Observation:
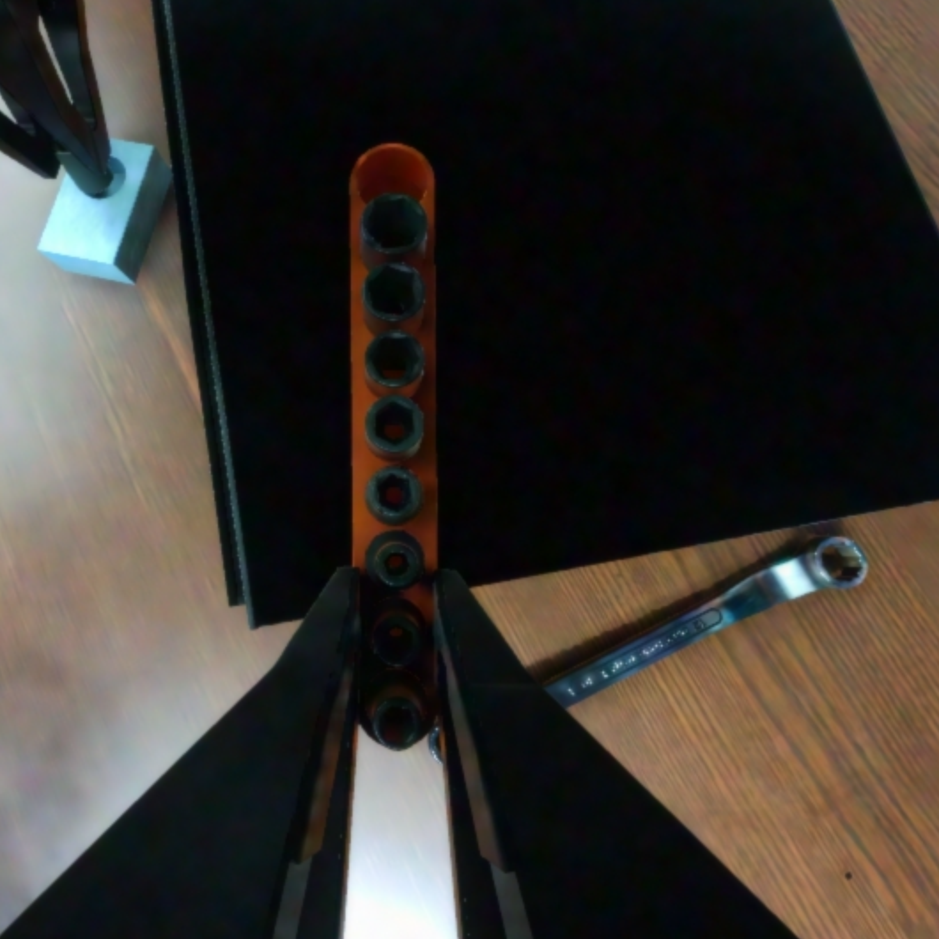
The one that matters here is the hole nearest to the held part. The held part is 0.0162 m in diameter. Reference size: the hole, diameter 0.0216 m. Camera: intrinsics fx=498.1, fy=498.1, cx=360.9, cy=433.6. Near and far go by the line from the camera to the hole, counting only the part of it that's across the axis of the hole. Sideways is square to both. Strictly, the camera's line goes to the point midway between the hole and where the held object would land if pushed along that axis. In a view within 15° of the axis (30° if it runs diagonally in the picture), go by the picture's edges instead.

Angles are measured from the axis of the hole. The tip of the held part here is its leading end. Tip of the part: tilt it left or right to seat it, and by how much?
Right by 8.5°
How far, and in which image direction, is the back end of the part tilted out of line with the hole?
8.5° to the right
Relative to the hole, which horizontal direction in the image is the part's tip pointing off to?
Left
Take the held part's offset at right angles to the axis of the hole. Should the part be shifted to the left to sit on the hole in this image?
No
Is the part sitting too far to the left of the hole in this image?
Yes
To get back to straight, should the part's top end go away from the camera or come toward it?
Toward
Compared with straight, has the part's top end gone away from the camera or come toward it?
Away
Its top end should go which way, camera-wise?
Toward the camera.
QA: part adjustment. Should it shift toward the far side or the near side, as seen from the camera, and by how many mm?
Far side, 4.0 mm
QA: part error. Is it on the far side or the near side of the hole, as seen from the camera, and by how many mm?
Near side, 4.0 mm
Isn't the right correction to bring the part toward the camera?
No
